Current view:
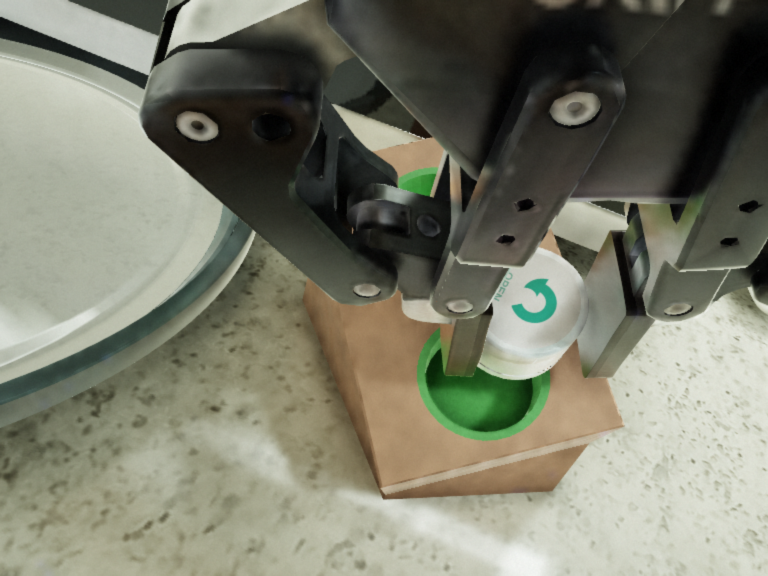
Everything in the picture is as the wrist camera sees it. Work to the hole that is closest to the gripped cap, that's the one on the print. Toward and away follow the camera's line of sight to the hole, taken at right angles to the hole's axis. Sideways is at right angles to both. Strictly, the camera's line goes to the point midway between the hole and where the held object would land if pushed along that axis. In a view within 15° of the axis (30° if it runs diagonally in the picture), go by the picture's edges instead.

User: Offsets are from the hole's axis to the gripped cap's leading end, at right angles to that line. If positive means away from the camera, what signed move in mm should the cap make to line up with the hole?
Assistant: -14 mm
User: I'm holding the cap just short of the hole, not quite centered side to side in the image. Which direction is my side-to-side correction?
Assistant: Leftward.
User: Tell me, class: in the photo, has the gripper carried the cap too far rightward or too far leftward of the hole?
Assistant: It has carried it too far rightward.
